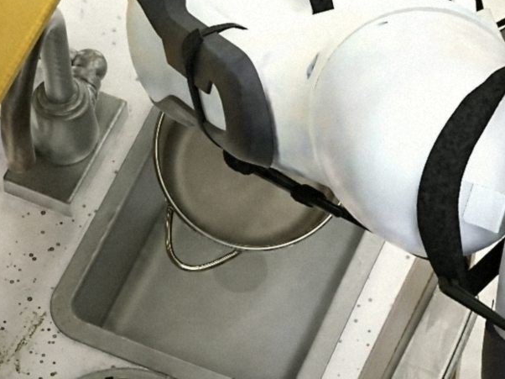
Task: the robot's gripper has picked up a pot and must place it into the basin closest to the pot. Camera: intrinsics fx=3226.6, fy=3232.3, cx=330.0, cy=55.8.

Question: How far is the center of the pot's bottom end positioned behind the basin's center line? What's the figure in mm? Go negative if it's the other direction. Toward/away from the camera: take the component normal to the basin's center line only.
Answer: 8

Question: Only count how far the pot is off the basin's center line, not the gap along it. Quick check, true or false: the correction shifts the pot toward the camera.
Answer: True

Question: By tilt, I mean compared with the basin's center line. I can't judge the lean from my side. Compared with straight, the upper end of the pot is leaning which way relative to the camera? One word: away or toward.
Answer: toward

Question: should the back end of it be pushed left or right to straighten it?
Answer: left

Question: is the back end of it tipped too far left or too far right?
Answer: right

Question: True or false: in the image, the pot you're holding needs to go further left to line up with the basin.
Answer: True

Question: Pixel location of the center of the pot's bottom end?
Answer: [249, 169]

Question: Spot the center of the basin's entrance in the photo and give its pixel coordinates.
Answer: [242, 219]

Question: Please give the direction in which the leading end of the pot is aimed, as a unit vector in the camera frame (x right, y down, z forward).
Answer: [-0.07, 0.24, 0.97]

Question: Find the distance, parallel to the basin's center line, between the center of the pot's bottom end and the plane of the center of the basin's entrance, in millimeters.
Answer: 50 mm

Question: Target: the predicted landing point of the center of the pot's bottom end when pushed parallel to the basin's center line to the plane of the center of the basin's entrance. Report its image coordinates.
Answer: [249, 209]
